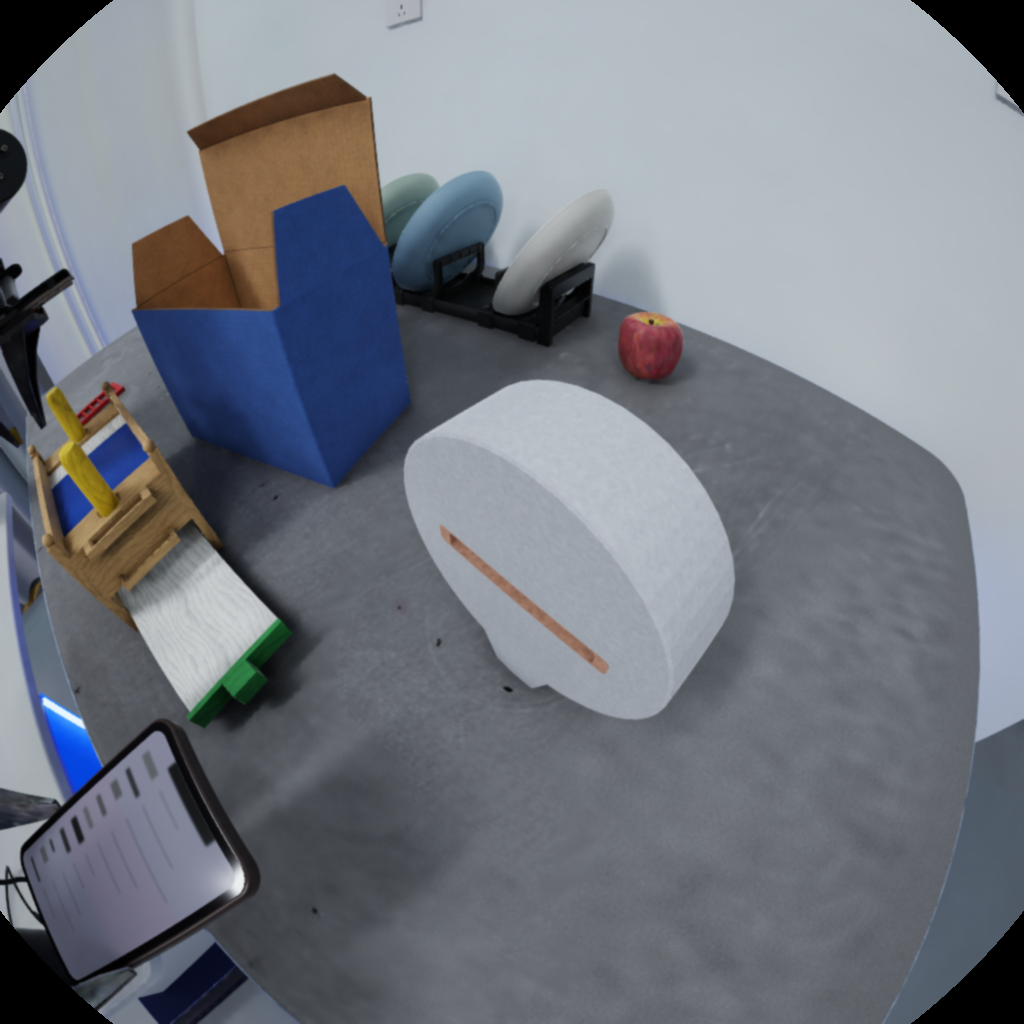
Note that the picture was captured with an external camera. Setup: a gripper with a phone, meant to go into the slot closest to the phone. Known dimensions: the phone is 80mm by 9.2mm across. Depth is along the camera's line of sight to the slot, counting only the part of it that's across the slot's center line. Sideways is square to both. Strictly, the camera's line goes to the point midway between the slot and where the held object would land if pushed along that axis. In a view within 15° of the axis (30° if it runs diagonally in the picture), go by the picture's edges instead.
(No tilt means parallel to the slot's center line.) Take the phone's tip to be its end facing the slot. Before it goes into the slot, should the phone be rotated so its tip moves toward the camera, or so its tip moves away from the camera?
It should be rotated so its tip moves away from the camera.
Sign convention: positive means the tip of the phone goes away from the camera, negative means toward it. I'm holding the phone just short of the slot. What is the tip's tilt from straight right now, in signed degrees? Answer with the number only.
-5
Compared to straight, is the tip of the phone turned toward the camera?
Yes
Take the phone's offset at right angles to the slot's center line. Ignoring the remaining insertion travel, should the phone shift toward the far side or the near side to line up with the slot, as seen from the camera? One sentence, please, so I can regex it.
It should shift toward the near side.
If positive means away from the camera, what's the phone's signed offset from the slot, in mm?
+2.1 mm
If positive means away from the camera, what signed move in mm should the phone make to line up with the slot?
-2.1 mm
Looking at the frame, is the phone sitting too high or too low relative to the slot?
Too high
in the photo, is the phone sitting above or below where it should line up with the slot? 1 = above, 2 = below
1
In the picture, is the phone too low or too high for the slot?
It's too high in the picture.
